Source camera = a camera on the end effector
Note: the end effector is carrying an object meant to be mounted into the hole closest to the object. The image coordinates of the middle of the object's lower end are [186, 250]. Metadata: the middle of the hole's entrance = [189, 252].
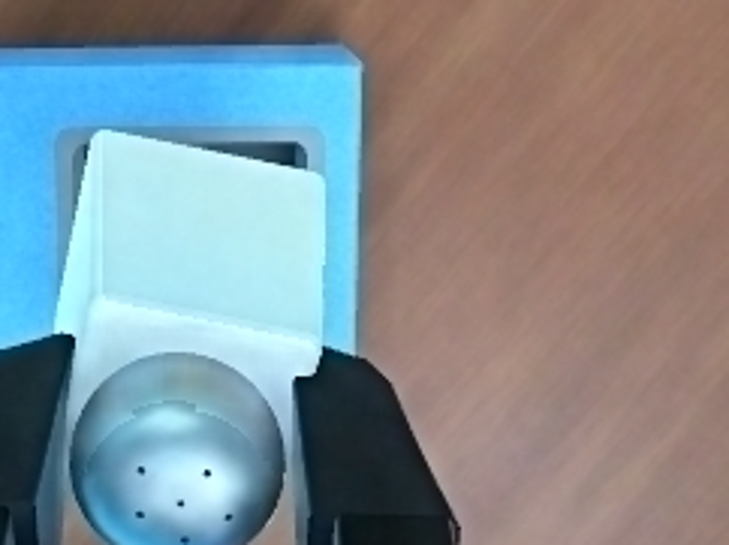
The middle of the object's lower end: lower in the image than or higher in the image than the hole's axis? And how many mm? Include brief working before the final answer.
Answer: Leading end at [186, 250], hole at [189, 252]
Gap along the axis ≈ 28.0 mm
Pushed straight in, it lands at [187, 215]
Its miss has a component of 37.5 px toward the top of the picture
Scale that way ≈ 5.5 px/mm
Offset = 37.5 / 5.5 = 6.8 mm
So: 6.8 mm higher
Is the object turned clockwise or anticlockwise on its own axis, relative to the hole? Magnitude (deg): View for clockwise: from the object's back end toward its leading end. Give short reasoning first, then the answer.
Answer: Across its leading end, its midline runs from [73, 227] to [299, 273]
Matched to the hole, that would run from [71, 250] to [303, 250]
So it's rolled about 13° clockwise
So: 13 degrees clockwise
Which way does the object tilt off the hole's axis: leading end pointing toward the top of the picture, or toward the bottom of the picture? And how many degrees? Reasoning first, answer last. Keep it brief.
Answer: Leading end at [186, 250]
50 mm back along its center line: [184, 402]
If it were straight, that would be at [185, 340]
The difference has a component of 64.0 px toward the bottom of the picture
At about 7.54 px/mm, that's 64.0 / 7.54 = 8.5 mm
Its back end leans asin(8.5 / 50) = 10° that way, so its leading end points toward the top of the picture
So: 10 degrees up
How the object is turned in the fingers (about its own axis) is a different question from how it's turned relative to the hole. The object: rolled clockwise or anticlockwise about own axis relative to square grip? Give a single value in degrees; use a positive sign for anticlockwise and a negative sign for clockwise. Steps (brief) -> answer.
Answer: Across its leading end, its midline runs from [73, 227] to [299, 273]
Square in the fingers, that would run from [71, 250] to [303, 251]
So it's rolled about 12° clockwise
So: -12
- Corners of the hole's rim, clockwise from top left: [72, 144], [307, 141], [303, 358], [76, 358]
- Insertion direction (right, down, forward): [0.06, -0.24, 0.97]
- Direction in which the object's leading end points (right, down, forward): [0.06, -0.41, 0.91]
